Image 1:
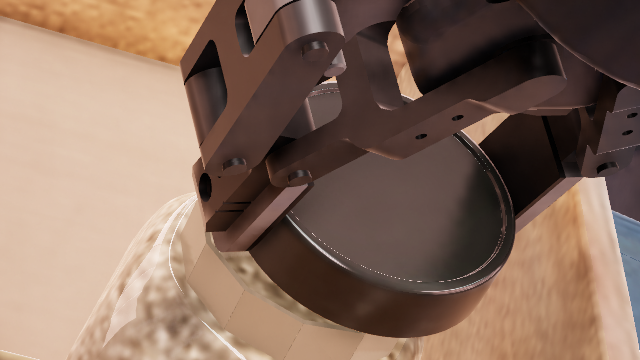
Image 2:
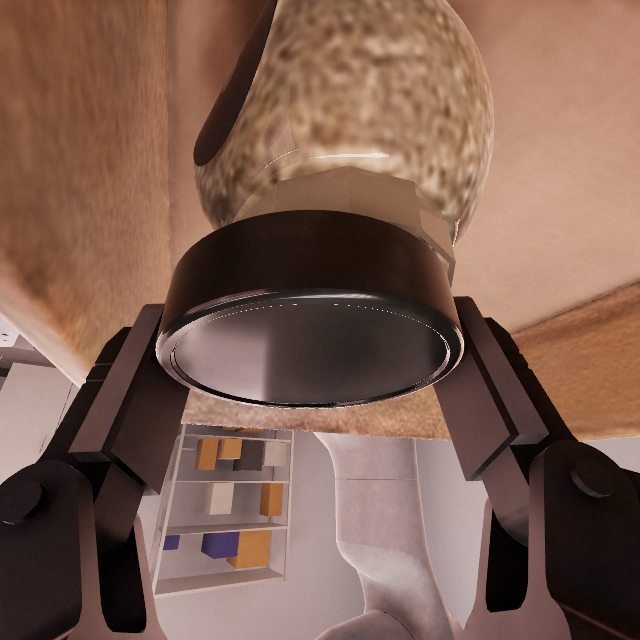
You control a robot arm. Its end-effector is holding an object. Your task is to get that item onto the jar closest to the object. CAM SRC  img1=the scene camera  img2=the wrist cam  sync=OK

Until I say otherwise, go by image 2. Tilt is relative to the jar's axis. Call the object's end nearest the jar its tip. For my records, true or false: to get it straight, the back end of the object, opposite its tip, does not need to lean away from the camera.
False
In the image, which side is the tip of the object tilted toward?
Left
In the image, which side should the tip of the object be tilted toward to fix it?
Right
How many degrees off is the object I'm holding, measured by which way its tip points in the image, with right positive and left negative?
-2°
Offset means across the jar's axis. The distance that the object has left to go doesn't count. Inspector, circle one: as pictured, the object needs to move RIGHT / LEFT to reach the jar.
Right
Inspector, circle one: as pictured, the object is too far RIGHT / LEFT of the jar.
Left
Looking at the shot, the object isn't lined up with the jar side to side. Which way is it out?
Left
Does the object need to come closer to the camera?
No.
